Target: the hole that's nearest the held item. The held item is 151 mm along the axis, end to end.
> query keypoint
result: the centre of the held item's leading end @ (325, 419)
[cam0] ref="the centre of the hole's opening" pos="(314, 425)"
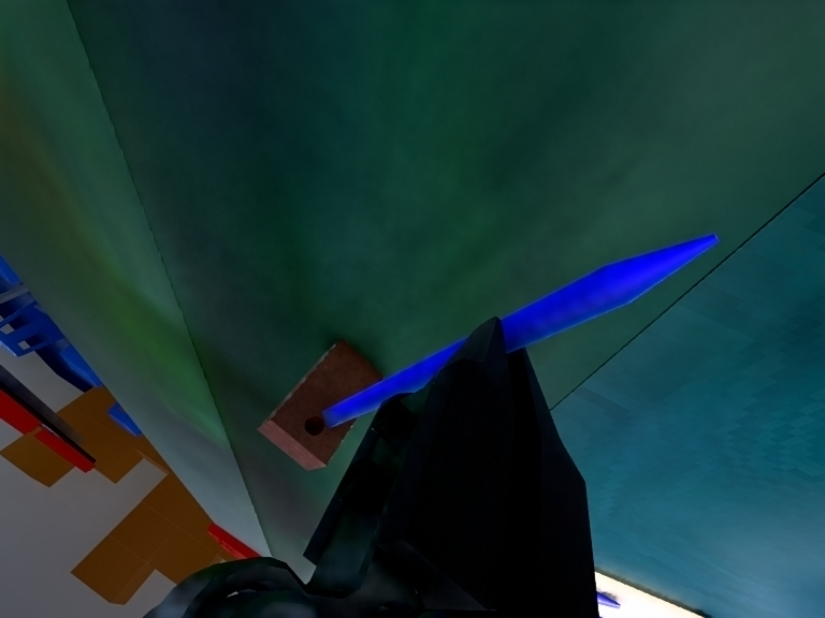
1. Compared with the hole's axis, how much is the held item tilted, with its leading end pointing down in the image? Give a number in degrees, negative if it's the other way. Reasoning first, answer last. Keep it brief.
Leading end at (325, 419)
50 mm back along its center line: (381, 393)
If it were straight, that would be at (379, 393)
The difference has a component of 1.4 px down in the image
At about 2.77 px/mm, that's 1.4 / 2.77 = 0.5 mm
Its tail end leans asin(0.5 / 50) = 1° that way, so its leading end points up in the image
Answer: -1

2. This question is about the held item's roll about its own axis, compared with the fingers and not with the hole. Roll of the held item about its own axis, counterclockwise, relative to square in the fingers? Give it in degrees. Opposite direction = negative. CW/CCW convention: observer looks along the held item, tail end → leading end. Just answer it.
-25

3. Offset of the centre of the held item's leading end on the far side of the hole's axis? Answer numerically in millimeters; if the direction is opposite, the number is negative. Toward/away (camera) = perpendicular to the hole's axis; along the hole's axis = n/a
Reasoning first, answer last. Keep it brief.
Leading end at (325, 419), hole at (314, 425)
Gap along the axis ≈ 8.7 mm
Pushed straight in, it lands at (318, 423)
Its miss has a component of 4.9 px away from the camera
Scale that way ≈ 2.04 px/mm
Offset = 4.9 / 2.04 = 2.4 mm
Answer: 2.4

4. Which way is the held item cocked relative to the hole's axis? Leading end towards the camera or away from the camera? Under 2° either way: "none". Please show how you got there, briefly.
If it were straight, the held item would be seen about 24° from end-on
It's seen about 25° from end-on
Its tail end leans 25 - 24 = 1° away from the camera, so its leading end points towards the camera
Answer: none
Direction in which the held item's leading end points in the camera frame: [-0.59, 0.42, 0.69]
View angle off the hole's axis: 22°
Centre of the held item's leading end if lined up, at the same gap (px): (321, 422)
